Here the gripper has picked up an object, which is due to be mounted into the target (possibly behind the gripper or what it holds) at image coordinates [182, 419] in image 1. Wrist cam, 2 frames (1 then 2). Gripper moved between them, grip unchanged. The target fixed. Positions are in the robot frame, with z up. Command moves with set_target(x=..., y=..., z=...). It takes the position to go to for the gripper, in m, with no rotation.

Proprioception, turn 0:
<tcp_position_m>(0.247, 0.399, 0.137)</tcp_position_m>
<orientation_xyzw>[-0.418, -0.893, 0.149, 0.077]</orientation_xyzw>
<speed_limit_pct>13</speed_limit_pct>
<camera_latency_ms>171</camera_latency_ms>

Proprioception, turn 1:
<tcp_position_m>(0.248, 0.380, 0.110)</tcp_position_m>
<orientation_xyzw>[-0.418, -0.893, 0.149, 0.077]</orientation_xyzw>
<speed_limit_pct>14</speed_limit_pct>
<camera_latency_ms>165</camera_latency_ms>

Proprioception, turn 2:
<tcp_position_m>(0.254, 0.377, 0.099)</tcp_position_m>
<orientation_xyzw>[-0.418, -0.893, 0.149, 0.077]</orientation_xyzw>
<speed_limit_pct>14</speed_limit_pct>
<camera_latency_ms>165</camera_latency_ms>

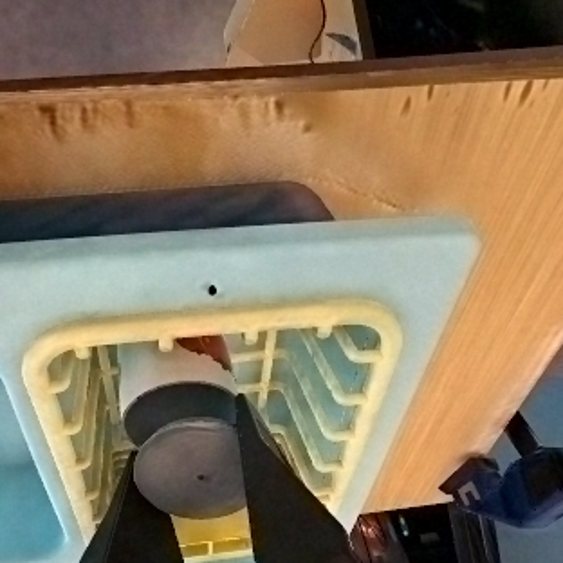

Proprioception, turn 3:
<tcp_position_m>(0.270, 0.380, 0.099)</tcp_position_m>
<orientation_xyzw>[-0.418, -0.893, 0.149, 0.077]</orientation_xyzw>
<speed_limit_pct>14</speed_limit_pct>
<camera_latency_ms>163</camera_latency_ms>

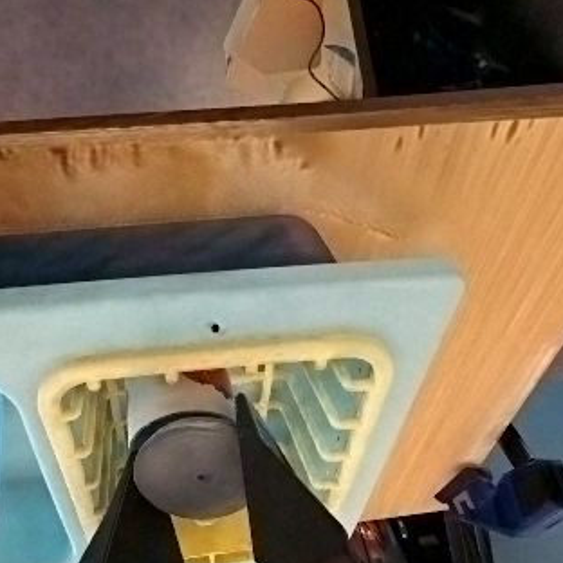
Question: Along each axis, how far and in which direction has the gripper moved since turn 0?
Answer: (0.023, -0.019, -0.038)
